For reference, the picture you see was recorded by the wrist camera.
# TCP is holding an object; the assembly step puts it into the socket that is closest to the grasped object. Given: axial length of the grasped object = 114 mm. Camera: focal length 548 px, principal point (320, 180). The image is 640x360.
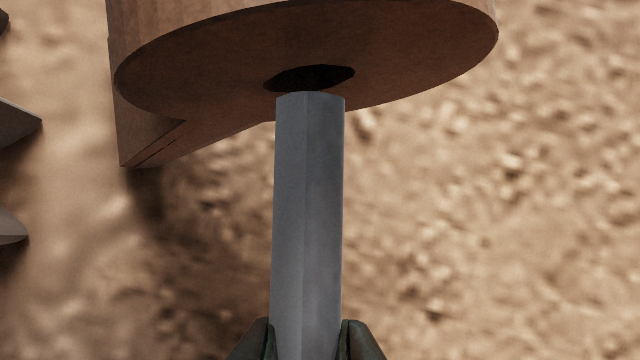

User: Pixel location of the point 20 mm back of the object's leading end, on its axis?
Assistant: (307, 211)
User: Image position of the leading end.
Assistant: (310, 100)
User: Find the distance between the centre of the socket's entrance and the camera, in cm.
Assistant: 9.7 cm
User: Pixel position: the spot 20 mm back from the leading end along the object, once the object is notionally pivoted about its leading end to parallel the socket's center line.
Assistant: (325, 210)
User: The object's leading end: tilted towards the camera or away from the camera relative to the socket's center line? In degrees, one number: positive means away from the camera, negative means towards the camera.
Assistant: 1
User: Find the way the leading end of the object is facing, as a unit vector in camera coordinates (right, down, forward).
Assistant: [0.02, -0.99, 0.11]
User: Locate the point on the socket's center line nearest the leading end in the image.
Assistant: (311, 95)
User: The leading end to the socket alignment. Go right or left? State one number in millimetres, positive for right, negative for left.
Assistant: 0.2
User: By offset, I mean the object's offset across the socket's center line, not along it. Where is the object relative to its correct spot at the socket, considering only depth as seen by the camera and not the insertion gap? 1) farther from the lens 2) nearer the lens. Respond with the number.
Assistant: 1
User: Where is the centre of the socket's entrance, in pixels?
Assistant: (308, 79)
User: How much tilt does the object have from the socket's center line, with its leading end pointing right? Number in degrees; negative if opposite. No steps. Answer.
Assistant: 9
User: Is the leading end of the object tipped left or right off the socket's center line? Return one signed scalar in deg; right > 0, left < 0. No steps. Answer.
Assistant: 9
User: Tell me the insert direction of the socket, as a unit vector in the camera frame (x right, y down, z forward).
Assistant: [-0.13, -0.99, 0.10]
